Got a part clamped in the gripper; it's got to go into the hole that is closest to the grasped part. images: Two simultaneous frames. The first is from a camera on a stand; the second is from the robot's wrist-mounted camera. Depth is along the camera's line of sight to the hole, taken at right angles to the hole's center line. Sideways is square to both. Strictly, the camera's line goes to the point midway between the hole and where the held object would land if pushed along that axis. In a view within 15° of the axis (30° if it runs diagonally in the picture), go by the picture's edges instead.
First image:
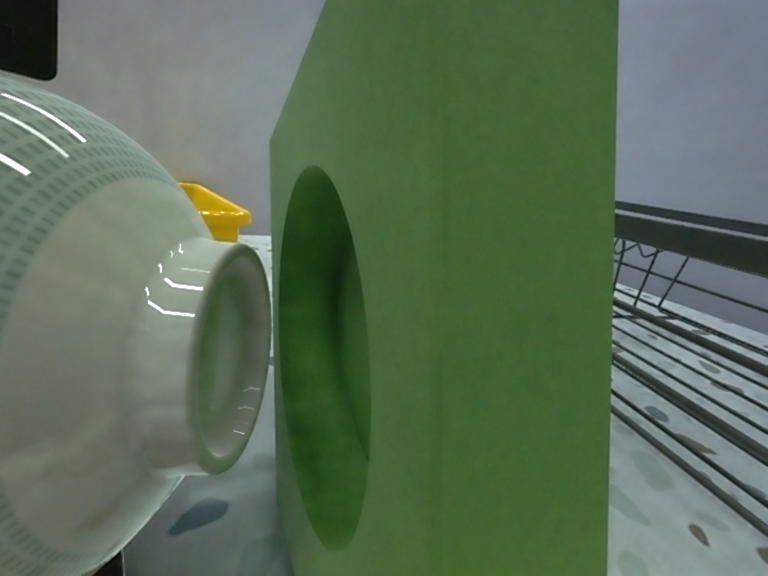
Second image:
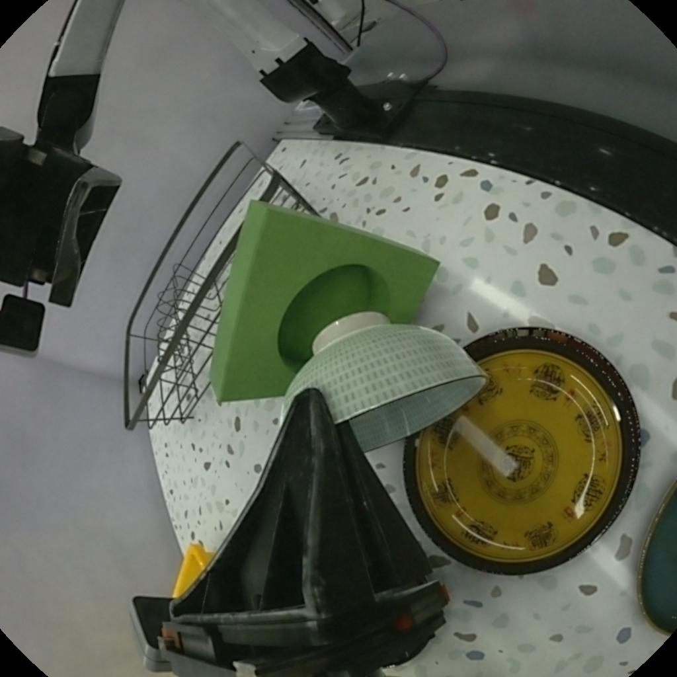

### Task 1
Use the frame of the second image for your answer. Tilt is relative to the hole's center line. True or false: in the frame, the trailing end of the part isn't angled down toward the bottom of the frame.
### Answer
False

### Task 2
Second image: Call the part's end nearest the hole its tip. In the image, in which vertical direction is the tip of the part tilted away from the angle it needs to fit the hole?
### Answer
Up

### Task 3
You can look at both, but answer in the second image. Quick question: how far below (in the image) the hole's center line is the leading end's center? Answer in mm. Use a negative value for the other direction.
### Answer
0
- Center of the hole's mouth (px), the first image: [305, 346]
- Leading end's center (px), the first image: [243, 353]
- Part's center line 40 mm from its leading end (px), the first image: [54, 345]
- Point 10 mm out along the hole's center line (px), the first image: [260, 350]
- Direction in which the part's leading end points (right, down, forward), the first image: [1.00, 0.05, 0.04]
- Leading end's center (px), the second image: [351, 336]
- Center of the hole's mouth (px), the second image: [338, 325]
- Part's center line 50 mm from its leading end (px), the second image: [383, 415]
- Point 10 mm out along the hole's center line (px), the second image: [347, 334]
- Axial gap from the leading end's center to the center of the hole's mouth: 14 mm
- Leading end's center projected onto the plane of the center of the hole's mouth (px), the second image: [339, 324]
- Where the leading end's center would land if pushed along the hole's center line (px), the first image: [305, 347]
